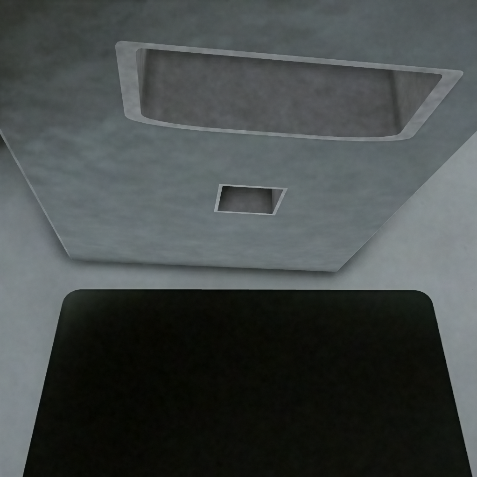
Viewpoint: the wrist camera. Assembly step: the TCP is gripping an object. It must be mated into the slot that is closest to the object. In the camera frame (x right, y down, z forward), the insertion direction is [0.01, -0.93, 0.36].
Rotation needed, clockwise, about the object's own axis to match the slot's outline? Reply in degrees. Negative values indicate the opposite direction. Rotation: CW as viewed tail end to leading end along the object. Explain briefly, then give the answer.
Across its leading end, its midline runs from [82, 317] to [413, 317]
Matched to the slot, that would run from [77, 306] to [405, 328]
So it's rolled about 9° counterclockwise
Answer: 9

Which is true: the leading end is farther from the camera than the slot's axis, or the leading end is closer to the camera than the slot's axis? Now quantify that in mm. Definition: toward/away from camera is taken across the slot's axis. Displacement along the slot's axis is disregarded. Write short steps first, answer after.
Leading end at [246, 317], slot at [281, 100]
Gap along the axis ≈ 32.1 mm
Pushed straight in, it lands at [246, 89]
Its miss has a component of 12.3 px closer to the camera
Scale that way ≈ 4.36 px/mm
Offset = 12.3 / 4.36 = 2.8 mm
Answer: closer, 2.8 mm

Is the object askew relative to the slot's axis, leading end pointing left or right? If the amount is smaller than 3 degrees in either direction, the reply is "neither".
neither

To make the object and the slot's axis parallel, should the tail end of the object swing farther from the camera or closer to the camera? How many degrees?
farther, 13 degrees

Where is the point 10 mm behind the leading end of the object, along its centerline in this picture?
[245, 403]

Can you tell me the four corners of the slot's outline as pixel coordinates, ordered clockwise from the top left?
[134, 47], [444, 74], [394, 141], [141, 122]

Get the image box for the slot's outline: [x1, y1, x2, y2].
[134, 47, 444, 141]

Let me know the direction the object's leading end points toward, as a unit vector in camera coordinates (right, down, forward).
[0.01, -0.83, 0.56]

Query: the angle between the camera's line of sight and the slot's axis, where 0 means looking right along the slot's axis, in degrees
54 degrees
